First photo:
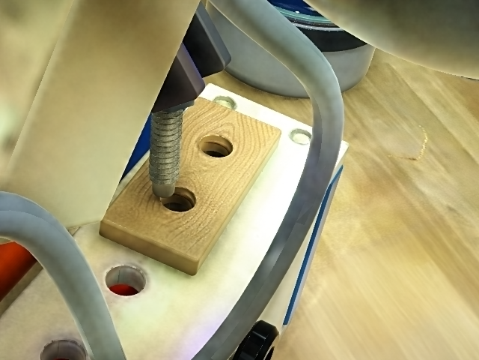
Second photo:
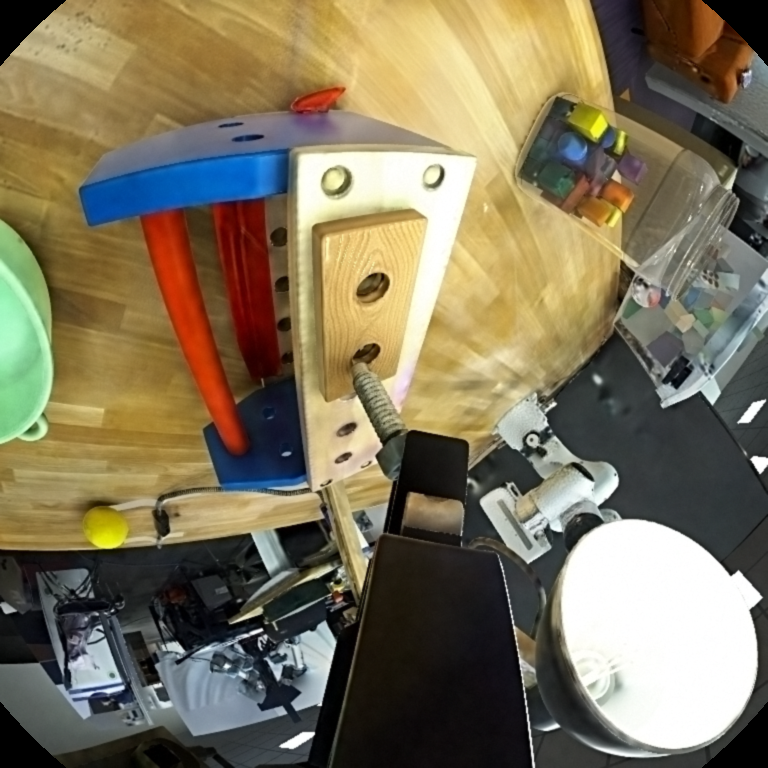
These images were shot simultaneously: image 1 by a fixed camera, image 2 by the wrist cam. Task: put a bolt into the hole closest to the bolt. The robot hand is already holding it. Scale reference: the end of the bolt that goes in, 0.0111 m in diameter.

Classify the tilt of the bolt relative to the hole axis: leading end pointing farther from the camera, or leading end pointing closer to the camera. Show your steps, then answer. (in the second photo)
If it were straight, the bolt would be seen about 57° from end-on
It's seen about 52° from end-on
Its rear end leans 57 - 52 = 5° closer to the camera, so its leading end points farther from the camera
Final answer: farther

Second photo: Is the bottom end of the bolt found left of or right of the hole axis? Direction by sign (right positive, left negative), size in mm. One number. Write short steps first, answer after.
Leading end at (358, 368), hole at (366, 355)
Gap along the axis ≈ 2.9 mm
Pushed straight in, it lands at (355, 363)
Its miss has a component of 13.6 px left
Scale that way ≈ 2.28 px/mm
Offset = 13.6 / 2.28 = 6.0 mm
Final answer: -6.0

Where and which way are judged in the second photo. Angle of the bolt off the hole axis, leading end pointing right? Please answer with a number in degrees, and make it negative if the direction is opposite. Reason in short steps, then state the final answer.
Leading end at (358, 368)
30 mm back along its center line: (386, 422)
If it were straight, that would be at (394, 421)
The difference has a component of 6.9 px left
At about 2.57 px/mm, that's 6.9 / 2.57 = 2.7 mm
Its rear end leans asin(2.7 / 30) = 5° that way, so its leading end points right
Final answer: +5
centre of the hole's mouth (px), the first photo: (177, 198)
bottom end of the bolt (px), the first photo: (163, 191)
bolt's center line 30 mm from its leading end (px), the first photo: (166, 125)
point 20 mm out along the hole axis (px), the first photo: (185, 159)
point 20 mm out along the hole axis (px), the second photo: (390, 388)
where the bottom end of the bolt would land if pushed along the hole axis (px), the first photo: (162, 197)
